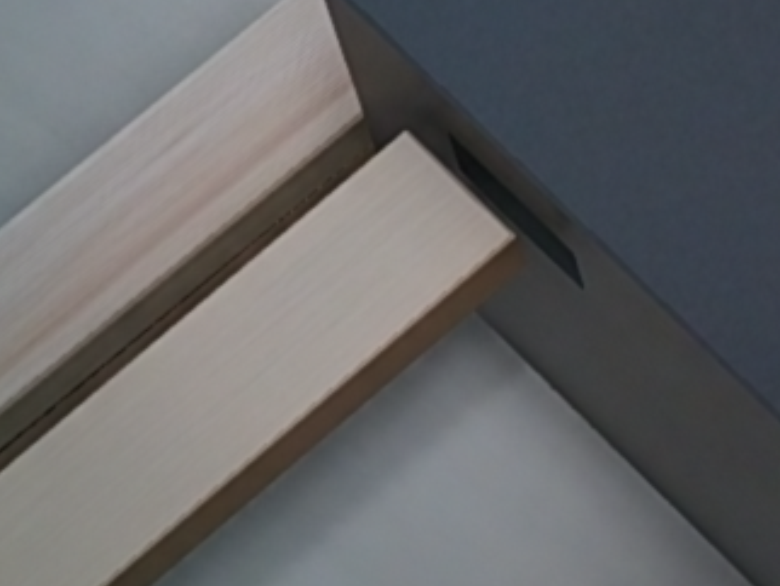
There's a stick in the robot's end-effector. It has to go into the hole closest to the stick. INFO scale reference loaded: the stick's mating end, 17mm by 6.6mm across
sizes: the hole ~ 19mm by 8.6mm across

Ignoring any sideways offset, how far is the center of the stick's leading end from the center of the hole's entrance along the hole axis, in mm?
2.6 mm

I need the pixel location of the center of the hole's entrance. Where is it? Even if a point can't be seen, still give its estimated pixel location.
(516, 211)

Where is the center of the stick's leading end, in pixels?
(468, 196)

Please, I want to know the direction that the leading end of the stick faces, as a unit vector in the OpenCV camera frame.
[0.74, -0.63, 0.22]

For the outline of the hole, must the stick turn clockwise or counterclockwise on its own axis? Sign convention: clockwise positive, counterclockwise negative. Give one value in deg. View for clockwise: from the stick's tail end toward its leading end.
1

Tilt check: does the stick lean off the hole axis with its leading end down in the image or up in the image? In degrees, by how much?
0 degrees

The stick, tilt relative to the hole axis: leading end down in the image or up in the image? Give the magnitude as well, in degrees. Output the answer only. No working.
0 degrees

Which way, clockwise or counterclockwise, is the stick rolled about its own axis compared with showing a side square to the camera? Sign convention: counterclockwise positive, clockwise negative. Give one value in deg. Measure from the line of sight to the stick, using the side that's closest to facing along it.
28

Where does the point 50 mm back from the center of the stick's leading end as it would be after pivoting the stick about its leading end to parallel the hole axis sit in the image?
(72, 524)

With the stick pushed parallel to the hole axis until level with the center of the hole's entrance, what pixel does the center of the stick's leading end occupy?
(488, 179)

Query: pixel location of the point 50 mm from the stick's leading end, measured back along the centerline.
(74, 529)

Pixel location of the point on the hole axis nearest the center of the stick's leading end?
(496, 228)

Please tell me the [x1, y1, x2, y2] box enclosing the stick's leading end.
[406, 126, 530, 265]

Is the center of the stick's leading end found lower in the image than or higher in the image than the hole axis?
Higher

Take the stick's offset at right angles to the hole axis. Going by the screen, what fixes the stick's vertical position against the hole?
Bring it lower
